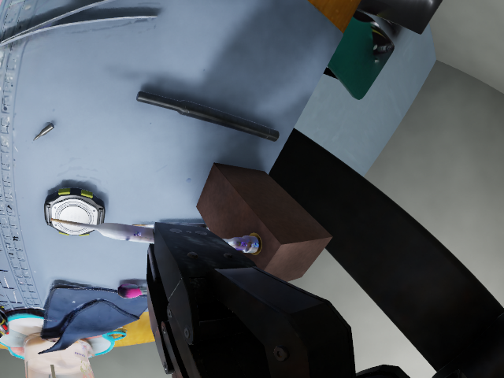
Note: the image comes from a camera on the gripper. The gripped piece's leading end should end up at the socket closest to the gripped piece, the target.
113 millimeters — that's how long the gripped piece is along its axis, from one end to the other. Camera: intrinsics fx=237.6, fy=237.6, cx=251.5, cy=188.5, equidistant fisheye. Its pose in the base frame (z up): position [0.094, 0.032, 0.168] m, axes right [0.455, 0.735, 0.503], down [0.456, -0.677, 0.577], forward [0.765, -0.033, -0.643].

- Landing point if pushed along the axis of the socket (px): (256, 244)
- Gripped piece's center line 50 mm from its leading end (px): (176, 238)
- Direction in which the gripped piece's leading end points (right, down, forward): [0.77, 0.18, 0.61]
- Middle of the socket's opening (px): (254, 243)
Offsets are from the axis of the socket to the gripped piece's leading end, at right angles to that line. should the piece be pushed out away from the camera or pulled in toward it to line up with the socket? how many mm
pushed out away from the camera, 2.0 mm
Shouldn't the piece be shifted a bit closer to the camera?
No
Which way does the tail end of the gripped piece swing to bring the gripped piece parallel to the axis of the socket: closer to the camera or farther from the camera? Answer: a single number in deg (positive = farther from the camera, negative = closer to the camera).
-1
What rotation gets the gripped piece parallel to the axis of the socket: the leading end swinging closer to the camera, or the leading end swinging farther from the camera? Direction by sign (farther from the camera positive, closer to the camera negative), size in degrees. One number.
1
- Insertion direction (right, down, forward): [0.75, 0.08, 0.66]
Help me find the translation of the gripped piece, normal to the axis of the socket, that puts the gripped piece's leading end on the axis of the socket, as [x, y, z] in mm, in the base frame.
[0.6, -1.1, -1.6]
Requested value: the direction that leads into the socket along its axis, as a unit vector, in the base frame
[0.88, 0.48, 0.00]
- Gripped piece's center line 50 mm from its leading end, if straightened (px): (177, 250)
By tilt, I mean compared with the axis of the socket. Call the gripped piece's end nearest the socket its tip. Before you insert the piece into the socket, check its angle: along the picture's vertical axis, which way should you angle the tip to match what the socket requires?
Up
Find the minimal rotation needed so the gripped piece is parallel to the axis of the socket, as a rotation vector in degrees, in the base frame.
[-3, 5, 3]
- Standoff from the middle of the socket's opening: 2.5 mm
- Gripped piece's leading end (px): (253, 244)
